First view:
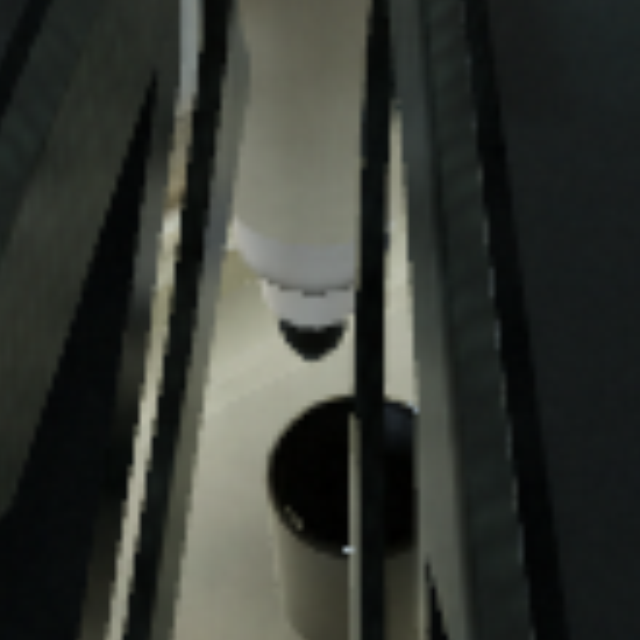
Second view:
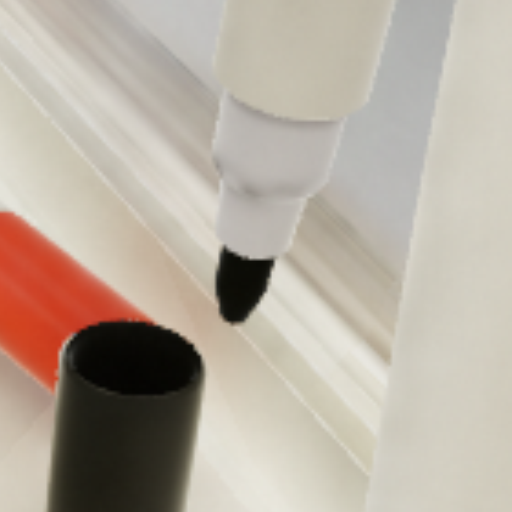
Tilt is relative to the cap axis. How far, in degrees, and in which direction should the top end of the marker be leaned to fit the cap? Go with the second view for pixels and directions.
6° to the left
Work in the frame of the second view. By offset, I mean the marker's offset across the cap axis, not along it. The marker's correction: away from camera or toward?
Toward the camera.
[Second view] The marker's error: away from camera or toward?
Away from the camera.
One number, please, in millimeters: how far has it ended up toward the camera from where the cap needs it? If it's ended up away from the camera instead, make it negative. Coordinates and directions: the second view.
-2.4 mm
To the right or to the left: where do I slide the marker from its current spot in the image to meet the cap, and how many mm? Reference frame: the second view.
To the left, 6.8 mm
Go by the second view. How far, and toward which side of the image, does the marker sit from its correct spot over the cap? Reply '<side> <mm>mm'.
right 6.8mm
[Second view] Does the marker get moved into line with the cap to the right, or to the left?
left
